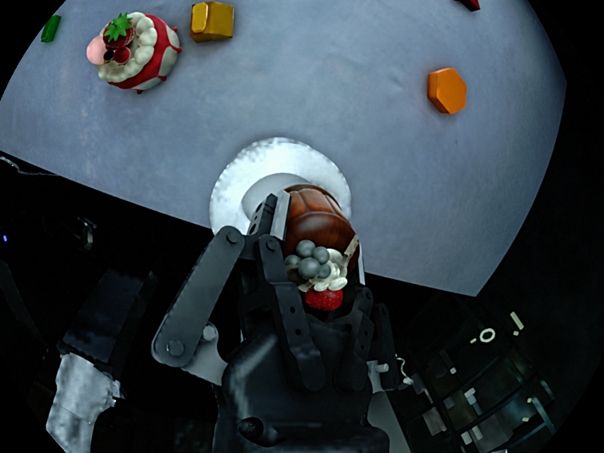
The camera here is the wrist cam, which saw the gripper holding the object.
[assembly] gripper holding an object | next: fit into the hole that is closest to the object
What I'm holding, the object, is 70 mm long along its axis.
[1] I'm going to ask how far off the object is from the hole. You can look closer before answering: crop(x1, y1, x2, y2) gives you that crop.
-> crop(190, 100, 420, 330)
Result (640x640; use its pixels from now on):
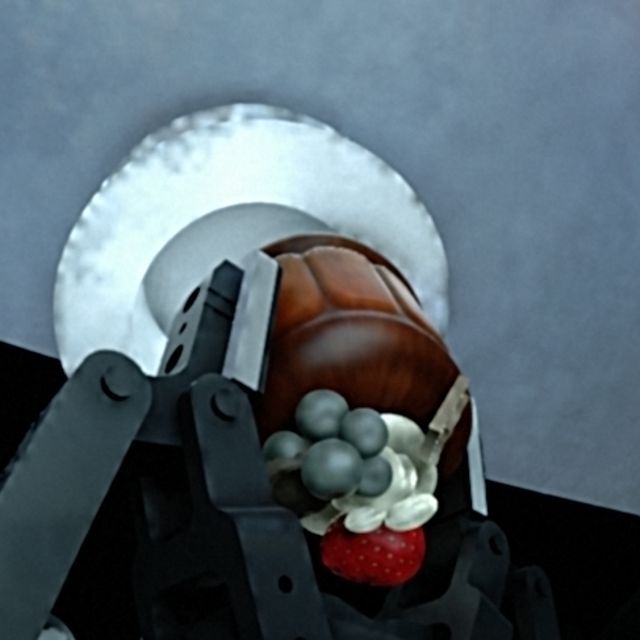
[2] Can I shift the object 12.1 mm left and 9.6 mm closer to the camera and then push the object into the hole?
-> Not yet. Tilt the object's tail end 4 degrees left, pivoting on its leading end. Then make that move, and guide it straight in.
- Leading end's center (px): x=311, y=350
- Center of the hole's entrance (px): x=256, y=326
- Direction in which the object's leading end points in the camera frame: [-0.22, -0.41, 0.89]
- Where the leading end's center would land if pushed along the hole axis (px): x=309, y=345
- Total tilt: 4 degrees
